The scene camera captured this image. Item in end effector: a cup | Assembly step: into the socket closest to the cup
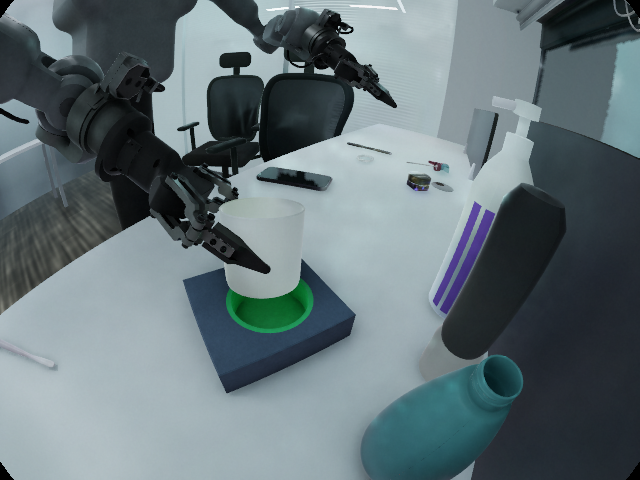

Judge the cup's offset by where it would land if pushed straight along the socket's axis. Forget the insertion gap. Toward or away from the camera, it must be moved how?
Toward the camera
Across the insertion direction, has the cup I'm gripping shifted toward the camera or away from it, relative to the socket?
It has shifted away from the camera.
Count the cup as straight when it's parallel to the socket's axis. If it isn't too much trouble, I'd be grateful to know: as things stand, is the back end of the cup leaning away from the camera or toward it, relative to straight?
Away
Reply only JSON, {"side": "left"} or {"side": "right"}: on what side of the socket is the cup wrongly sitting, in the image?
{"side": "left"}
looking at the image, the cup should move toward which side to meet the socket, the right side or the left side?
the right side
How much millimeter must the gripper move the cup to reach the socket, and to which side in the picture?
5.5 mm to the right
